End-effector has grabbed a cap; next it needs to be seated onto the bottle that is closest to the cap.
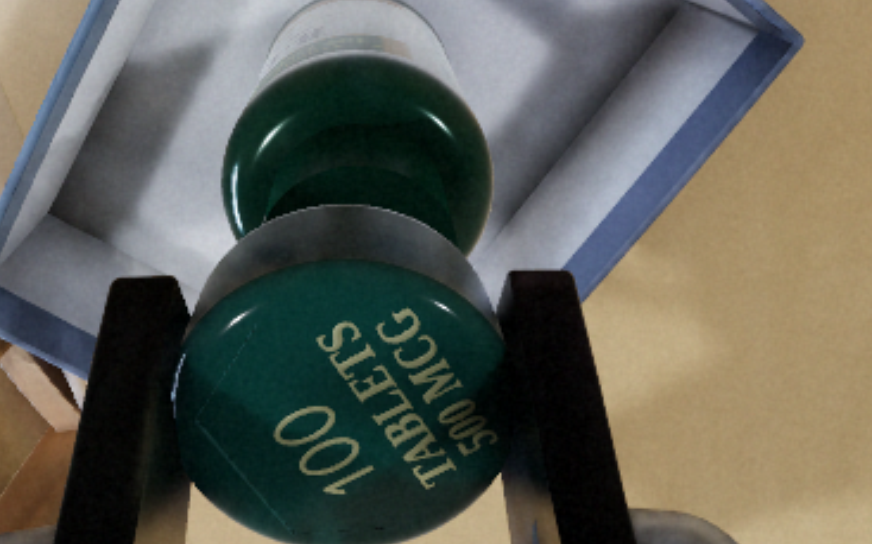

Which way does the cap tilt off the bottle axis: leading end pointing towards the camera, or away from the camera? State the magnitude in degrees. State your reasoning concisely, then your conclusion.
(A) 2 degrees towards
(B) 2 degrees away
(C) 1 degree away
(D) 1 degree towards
If it were straight, the cap would be seen about 35° from end-on
It's seen about 33° from end-on
Its back end leans 35 - 33 = 2° towards the camera, so its leading end points away from the camera
Final answer: B
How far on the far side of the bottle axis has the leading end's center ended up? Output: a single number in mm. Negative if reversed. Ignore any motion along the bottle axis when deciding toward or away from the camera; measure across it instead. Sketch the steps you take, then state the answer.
Leading end at (344, 339), bottle at (358, 259)
Gap along the axis ≈ 19.0 mm
Pushed straight on, it lands at (346, 269)
Its miss has a component of 10.5 px away from the camera
Scale that way ≈ 5.67 px/mm
Offset = 10.5 / 5.67 = 1.9 mm
Final answer: 1.9
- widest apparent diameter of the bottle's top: 201 px
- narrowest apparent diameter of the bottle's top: 177 px
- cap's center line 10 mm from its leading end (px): (344, 385)
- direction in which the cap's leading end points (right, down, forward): [-0.02, -0.39, 0.92]
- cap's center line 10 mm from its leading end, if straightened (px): (343, 387)
